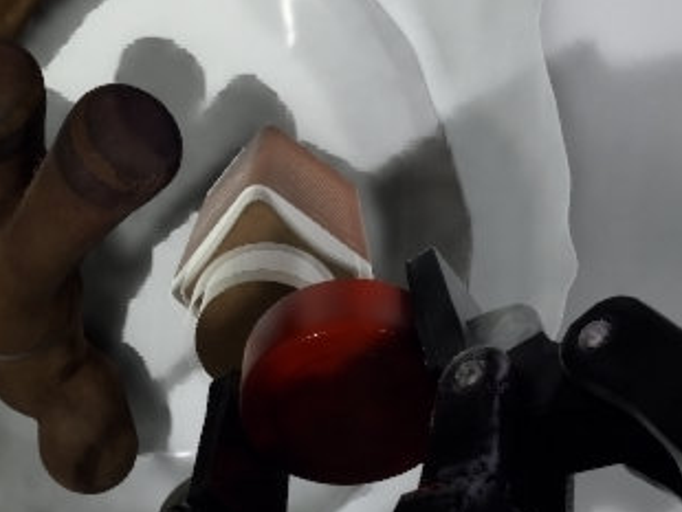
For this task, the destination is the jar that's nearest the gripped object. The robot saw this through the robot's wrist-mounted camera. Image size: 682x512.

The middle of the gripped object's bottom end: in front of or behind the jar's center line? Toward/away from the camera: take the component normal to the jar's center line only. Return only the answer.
in front
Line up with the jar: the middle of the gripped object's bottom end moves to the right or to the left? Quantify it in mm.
left, 19 mm
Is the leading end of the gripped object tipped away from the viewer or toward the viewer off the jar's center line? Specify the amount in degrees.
toward, 6 degrees
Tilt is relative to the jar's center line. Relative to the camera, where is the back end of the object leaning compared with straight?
Away from the camera
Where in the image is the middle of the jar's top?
[263, 343]
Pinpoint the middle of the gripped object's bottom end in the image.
[348, 366]
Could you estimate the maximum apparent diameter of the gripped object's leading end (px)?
208 px
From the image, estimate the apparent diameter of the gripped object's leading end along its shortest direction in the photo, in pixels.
161 px
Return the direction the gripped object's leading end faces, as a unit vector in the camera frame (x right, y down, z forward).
[-0.02, -0.57, 0.82]
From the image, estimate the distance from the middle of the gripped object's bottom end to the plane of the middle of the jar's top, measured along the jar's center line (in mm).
14 mm
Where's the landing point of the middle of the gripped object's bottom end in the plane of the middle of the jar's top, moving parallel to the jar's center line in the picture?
[345, 331]
